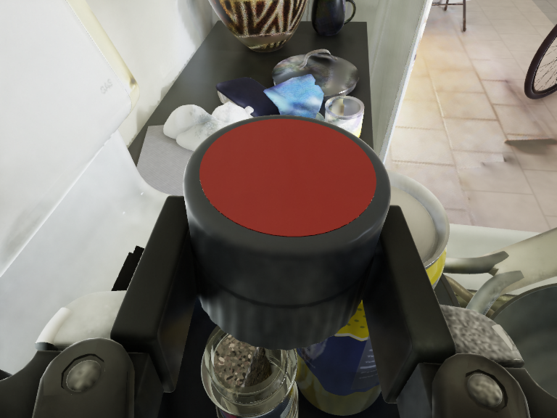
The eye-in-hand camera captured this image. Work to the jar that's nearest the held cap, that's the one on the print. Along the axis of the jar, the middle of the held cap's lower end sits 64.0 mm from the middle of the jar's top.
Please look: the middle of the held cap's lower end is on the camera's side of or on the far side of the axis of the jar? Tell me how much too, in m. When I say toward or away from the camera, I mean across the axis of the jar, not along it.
camera's side, 0.0075 m

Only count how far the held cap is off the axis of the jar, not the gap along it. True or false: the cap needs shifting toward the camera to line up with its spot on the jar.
False

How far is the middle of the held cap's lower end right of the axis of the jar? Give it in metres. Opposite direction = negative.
0.0143

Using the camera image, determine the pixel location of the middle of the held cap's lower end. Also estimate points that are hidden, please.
[279, 267]

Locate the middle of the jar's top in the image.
[246, 349]

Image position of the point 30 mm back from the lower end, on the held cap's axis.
[287, 182]

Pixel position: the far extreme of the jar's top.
[241, 311]

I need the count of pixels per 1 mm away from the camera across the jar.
2.5

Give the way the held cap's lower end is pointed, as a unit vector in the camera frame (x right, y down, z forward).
[-0.05, 0.68, 0.73]

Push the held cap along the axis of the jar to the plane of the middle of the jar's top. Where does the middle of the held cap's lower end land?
[285, 361]
